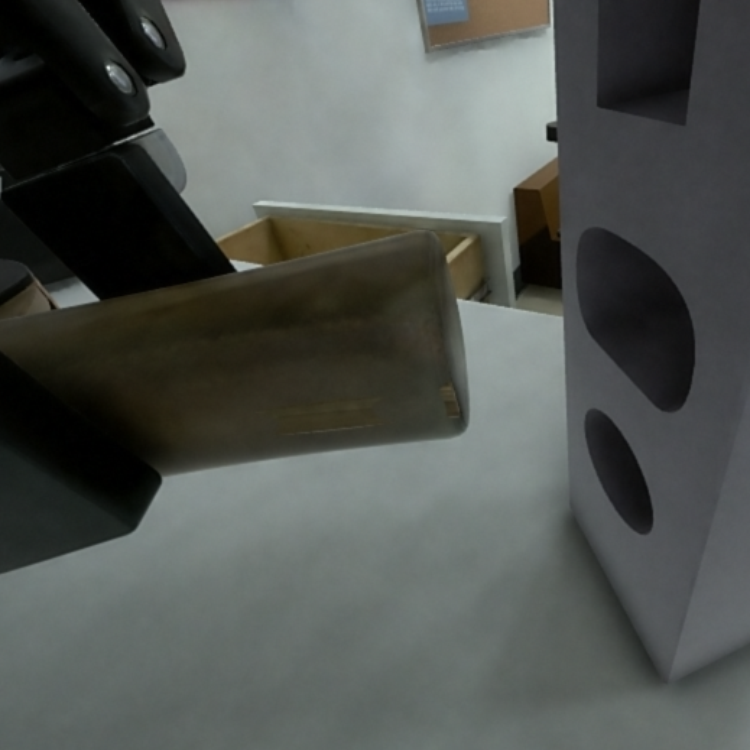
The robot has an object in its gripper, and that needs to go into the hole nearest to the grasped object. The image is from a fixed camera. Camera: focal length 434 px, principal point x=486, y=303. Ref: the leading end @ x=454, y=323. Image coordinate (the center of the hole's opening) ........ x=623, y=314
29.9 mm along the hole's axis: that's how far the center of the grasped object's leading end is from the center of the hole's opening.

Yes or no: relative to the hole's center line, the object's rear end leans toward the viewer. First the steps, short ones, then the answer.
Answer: If it were straight, the object would be seen about 83° from end-on
It's seen about 95° from end-on
Its rear end leans 95 - 83 = 12° away from the viewer, so its leading end points toward the viewer
So: No
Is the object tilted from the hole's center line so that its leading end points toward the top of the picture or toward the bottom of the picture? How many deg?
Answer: 5° down
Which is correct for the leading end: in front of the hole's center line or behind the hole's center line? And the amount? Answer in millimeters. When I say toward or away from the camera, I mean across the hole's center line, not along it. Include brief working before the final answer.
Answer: Leading end at x=454, y=323, hole at x=623, y=314
Gap along the axis ≈ 29.9 mm
Pushed straight in, it lands at x=624, y=274
Its miss has a component of 13.4 px toward the viewer
Scale that way ≈ 2.88 px/mm
Offset = 13.4 / 2.88 = 4.7 mm
So: 4.7 mm in front
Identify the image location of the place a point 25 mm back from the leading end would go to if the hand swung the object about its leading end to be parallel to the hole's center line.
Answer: x=287, y=370
